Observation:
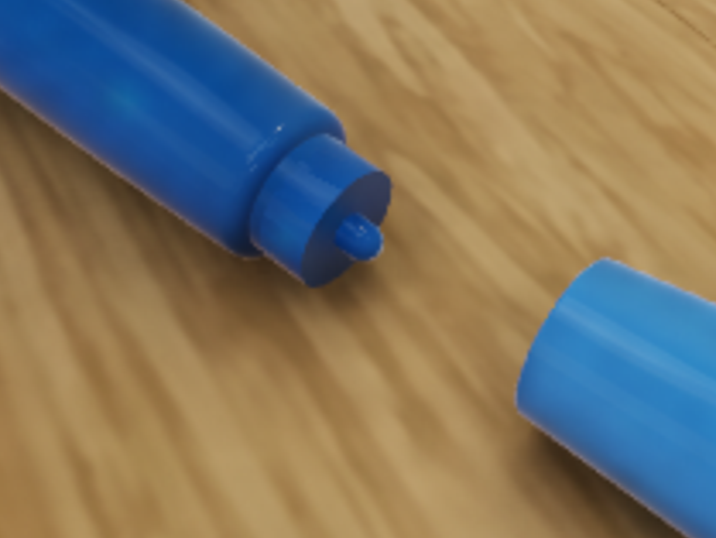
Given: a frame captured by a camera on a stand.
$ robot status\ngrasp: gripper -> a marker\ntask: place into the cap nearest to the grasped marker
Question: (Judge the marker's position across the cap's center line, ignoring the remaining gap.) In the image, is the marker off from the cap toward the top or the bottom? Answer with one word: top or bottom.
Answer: bottom
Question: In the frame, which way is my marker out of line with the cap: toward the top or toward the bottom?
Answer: bottom
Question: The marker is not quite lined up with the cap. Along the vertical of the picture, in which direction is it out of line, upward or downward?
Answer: Downward
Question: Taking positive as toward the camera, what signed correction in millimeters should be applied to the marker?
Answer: +3.1 mm
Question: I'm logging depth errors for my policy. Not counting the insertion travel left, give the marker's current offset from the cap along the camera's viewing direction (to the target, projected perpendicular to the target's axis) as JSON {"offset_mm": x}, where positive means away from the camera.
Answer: {"offset_mm": 3.1}
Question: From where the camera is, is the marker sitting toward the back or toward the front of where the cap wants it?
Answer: back
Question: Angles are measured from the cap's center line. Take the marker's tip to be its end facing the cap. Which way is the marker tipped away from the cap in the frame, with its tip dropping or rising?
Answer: dropping
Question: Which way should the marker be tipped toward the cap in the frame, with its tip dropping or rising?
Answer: rising
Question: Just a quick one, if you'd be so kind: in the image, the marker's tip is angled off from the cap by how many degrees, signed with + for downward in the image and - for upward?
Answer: +5°
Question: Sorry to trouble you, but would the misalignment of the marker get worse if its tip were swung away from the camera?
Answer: Yes
